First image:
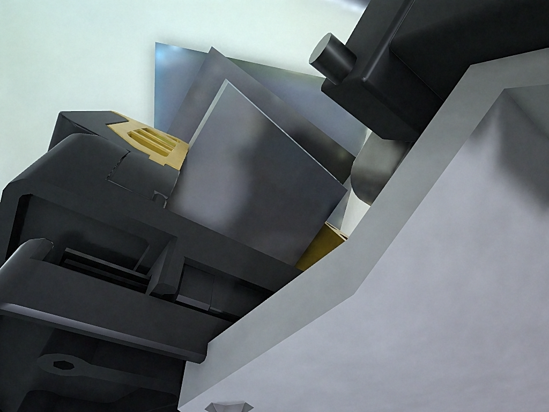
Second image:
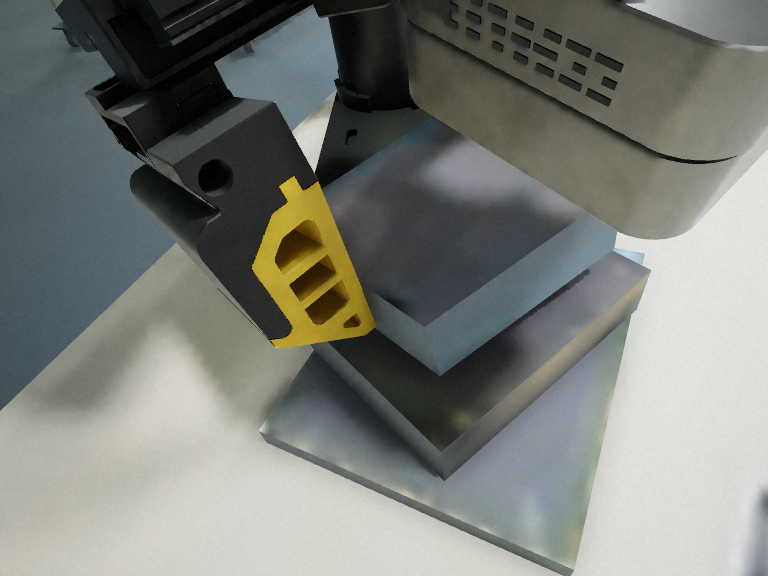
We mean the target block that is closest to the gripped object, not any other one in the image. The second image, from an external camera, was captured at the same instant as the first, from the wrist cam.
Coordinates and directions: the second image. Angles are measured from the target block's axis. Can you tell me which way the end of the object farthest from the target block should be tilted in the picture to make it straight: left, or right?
Right
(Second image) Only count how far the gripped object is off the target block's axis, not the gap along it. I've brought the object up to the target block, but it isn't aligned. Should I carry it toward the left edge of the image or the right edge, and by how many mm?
The right edge, 8.2 mm
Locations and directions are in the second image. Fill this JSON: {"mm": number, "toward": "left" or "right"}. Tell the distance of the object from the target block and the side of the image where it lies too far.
{"mm": 8.2, "toward": "left"}
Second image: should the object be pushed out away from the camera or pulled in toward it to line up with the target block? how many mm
pulled in toward the camera, 7.0 mm
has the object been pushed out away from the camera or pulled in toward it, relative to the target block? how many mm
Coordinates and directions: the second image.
pushed out away from the camera, 7.0 mm
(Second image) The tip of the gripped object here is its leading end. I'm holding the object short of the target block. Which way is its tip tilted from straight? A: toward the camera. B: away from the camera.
B
